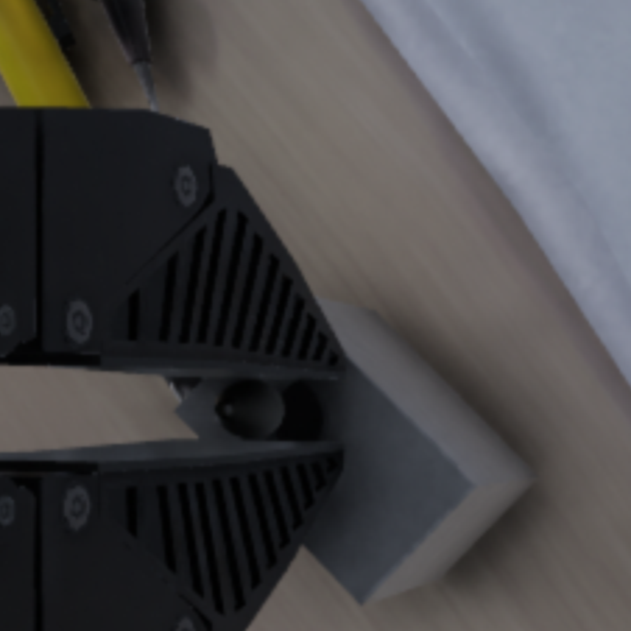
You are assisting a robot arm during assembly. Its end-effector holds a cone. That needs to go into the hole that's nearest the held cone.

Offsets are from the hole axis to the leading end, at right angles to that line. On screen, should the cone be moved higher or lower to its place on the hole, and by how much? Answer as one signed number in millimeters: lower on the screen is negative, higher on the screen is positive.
-1 mm

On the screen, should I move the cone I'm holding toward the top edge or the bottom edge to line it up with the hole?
bottom

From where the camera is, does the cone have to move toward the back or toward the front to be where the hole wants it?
front

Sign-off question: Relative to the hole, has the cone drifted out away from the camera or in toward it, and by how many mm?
Out away from the camera, 4 mm

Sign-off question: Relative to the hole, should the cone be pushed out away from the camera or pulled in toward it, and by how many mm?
In toward the camera, 4 mm

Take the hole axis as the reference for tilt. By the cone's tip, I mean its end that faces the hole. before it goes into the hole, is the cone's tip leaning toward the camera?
no

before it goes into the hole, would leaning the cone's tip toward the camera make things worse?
no

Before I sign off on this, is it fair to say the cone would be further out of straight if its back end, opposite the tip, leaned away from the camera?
No
